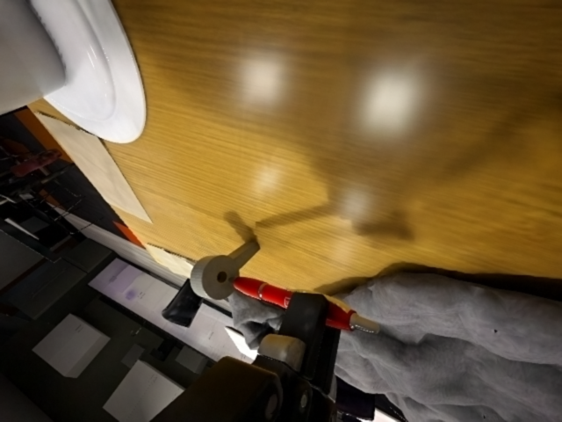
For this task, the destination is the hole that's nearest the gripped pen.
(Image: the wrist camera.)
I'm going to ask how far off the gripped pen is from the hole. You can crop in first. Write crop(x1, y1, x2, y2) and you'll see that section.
crop(170, 230, 270, 330)
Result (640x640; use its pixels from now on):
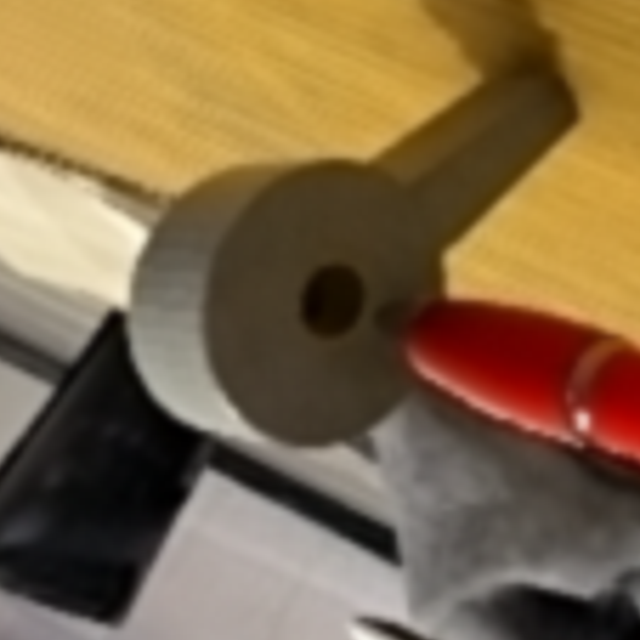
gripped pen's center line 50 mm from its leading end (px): (599, 388)
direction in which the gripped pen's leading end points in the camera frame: [-0.68, 0.07, 0.73]
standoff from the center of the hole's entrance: 12 mm
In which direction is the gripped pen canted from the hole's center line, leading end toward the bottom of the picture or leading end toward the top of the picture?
up
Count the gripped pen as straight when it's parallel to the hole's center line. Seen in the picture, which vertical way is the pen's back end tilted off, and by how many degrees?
Down, 6°
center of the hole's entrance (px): (334, 300)
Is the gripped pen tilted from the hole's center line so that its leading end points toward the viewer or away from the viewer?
away
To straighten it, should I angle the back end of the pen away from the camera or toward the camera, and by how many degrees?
Away from the camera, 3 degrees
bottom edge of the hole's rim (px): (327, 339)
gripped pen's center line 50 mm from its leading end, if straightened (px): (623, 340)
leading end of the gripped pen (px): (386, 318)
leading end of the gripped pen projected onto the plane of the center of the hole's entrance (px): (341, 313)
